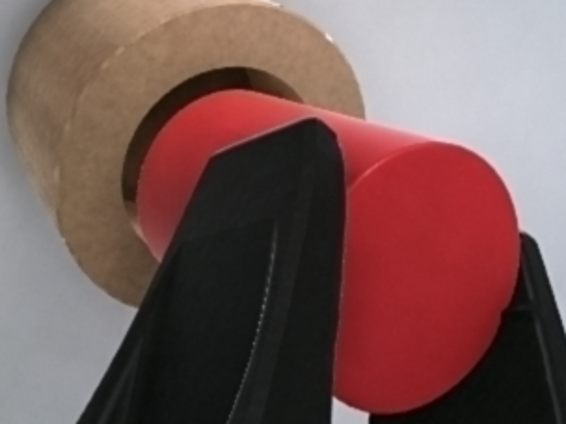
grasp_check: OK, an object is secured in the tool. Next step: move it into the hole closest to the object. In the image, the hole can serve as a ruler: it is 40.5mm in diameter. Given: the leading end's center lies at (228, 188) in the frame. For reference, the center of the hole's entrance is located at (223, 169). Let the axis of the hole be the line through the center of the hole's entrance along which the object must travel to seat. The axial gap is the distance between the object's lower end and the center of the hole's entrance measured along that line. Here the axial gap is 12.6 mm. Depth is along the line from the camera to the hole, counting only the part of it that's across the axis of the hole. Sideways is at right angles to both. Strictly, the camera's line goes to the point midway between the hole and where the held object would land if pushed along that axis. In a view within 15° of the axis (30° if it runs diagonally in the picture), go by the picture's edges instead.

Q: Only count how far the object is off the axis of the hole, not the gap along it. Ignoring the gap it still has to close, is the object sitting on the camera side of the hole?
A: Yes
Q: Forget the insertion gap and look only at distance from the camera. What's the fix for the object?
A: Move it away from the camera.
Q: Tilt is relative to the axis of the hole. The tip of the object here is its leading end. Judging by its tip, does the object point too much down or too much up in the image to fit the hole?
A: down
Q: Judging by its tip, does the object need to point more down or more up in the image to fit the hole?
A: up
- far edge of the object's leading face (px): (289, 243)
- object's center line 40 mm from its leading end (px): (374, 259)
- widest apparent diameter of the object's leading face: 201 px
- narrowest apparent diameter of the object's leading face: 169 px
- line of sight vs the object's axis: 32°
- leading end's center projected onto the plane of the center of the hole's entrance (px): (200, 161)
